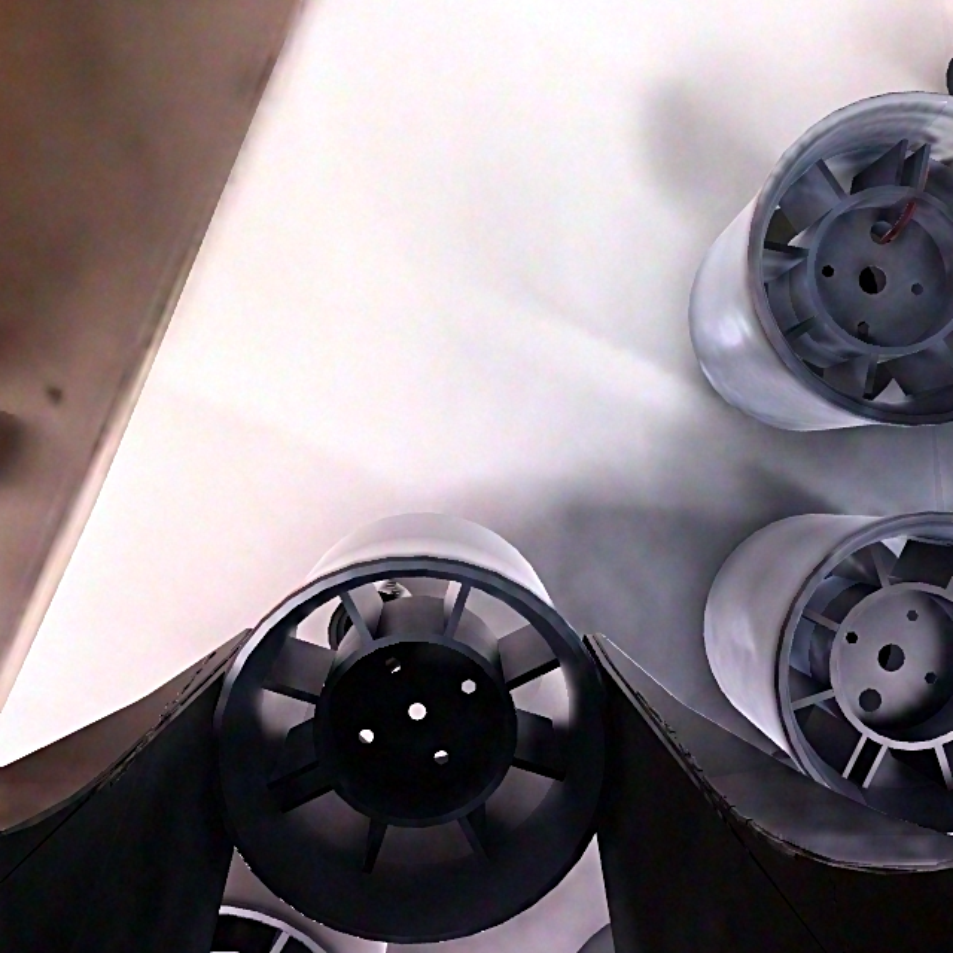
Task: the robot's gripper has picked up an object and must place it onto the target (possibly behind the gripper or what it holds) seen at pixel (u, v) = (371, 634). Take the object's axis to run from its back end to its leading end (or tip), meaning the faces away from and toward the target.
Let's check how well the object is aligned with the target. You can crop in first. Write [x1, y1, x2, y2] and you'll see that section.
[250, 470, 640, 860]
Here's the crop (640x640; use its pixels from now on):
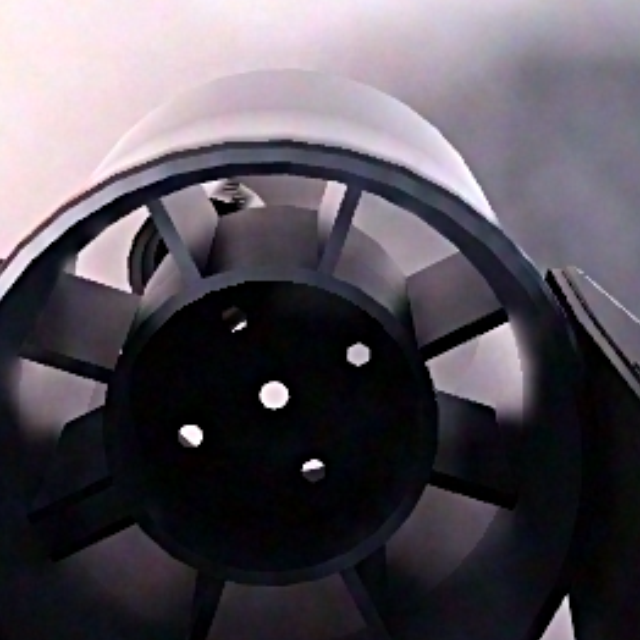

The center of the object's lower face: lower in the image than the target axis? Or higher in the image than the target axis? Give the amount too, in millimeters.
0 mm

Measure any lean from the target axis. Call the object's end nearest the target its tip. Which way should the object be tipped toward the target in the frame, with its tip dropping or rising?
dropping

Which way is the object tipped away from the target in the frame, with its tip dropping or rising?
rising

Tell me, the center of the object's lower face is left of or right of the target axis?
Right

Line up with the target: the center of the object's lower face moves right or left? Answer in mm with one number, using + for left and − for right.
11
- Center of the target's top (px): [198, 268]
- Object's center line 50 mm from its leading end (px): [267, 470]
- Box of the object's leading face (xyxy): [65, 68, 500, 489]
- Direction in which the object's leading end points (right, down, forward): [-0.03, -0.12, 0.99]
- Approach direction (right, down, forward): [-0.02, -0.01, 1.00]
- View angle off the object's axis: 18 deg

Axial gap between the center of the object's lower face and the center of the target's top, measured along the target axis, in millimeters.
Hard to tell from nearly end-on: probably 0 to 16 mm. A side view would settle it.
